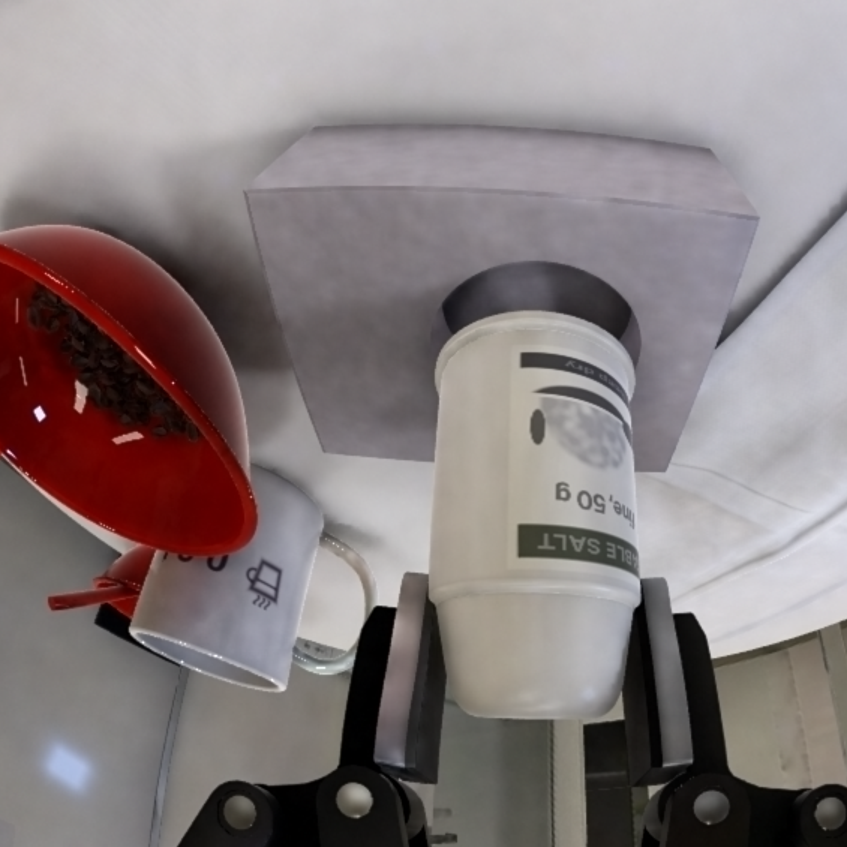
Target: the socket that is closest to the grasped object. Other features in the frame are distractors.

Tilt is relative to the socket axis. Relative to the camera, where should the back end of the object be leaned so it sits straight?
Toward the camera

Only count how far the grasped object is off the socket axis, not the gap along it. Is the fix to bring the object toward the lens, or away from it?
Toward the lens, 3.1 mm.
